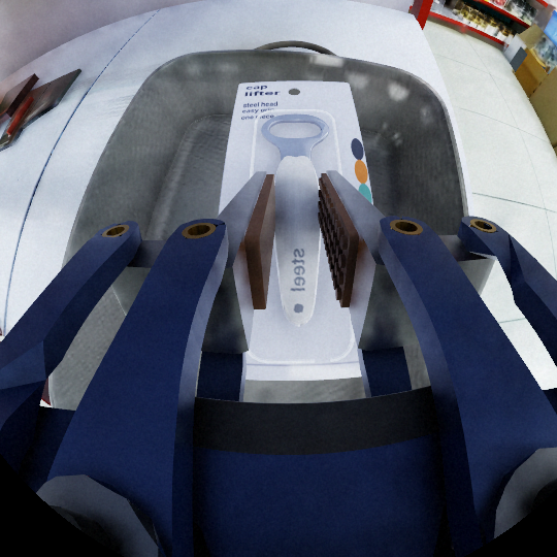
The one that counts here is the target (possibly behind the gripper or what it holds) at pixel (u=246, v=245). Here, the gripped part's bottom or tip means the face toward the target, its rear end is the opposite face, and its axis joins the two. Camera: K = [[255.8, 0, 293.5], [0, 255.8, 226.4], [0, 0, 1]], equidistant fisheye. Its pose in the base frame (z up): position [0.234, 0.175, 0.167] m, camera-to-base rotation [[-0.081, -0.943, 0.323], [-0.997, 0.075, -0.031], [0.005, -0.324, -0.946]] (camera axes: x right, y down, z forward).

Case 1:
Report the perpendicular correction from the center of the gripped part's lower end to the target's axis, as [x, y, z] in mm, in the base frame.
[-20.9, 24.6, 0.0]
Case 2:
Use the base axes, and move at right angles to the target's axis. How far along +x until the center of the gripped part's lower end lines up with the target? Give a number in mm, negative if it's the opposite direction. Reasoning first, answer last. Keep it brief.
Move right ≈ -27.5 mm, along [0.15, -0.99, 0.00]
Move to the far side ≈ -16.8 mm, along [0.99, 0.15, 0.00]
x: -27.5 × 0.15 + -16.8 × 0.99 = -20.8 mm
Answer: -20.8
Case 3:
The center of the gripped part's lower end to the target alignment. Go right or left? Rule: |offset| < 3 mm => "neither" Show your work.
Bottom at (296, 191), target at (246, 245)
Gap along the axis ≈ 9.3 mm
Pushed straight in, it lands at (296, 200)
Its miss has a component of 58.3 px right
Scale that way ≈ 2.12 px/mm
Offset = 58.3 / 2.12 = 27.5 mm
Answer: left
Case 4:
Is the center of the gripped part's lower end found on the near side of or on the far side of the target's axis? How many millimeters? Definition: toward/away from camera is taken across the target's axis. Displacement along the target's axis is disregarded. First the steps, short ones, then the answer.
Bottom at (296, 191), target at (246, 245)
Gap along the axis ≈ 9.3 mm
Pushed straight in, it lands at (296, 200)
Its miss has a component of 33.5 px to the far side
Scale that way ≈ 1.99 px/mm
Offset = 33.5 / 1.99 = 16.8 mm
Answer: far side, 16.8 mm
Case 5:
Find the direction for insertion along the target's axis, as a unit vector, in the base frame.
[0.00, 0.00, -1.00]
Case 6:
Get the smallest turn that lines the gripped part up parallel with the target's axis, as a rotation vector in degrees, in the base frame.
[0, -2, 0]
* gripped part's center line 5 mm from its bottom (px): (296, 186)
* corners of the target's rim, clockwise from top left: (164, 57), (434, 80), (416, 517), (55, 432)
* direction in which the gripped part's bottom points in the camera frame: [0.00, 0.35, 0.94]
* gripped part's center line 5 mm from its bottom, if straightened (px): (296, 186)
